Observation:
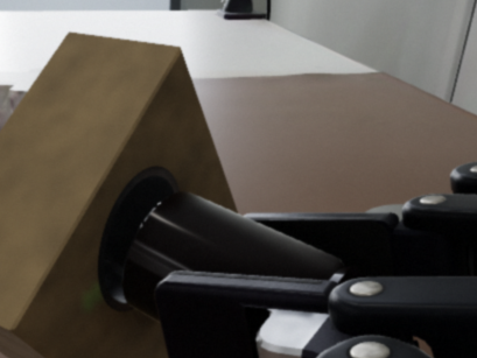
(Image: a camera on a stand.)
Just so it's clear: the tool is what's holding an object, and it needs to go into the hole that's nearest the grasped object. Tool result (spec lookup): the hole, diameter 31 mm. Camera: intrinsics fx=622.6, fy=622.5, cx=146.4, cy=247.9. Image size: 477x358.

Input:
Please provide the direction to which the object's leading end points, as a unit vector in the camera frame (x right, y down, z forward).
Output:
[-0.79, -0.40, 0.46]
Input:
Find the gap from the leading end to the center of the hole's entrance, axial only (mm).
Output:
3 mm
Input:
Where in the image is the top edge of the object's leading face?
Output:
(186, 191)
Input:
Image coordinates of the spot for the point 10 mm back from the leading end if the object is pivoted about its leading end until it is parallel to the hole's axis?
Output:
(196, 260)
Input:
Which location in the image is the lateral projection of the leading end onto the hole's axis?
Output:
(154, 243)
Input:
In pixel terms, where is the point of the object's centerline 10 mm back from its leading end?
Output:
(194, 266)
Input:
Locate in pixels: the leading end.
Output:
(159, 249)
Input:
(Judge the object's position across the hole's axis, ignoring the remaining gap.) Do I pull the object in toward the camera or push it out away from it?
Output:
Pull it in toward the camera, 3 mm.
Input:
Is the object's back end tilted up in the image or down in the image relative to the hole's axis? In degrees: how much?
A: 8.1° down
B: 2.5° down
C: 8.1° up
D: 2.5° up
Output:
A
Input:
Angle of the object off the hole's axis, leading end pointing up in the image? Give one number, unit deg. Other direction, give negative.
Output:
8.1
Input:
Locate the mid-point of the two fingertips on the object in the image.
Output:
(207, 288)
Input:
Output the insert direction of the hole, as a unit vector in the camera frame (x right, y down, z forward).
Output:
[-0.84, -0.27, 0.48]
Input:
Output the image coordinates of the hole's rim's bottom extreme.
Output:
(123, 303)
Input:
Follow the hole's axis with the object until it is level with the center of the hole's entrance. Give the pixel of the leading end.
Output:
(148, 245)
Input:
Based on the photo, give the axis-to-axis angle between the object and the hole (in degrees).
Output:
8.2°
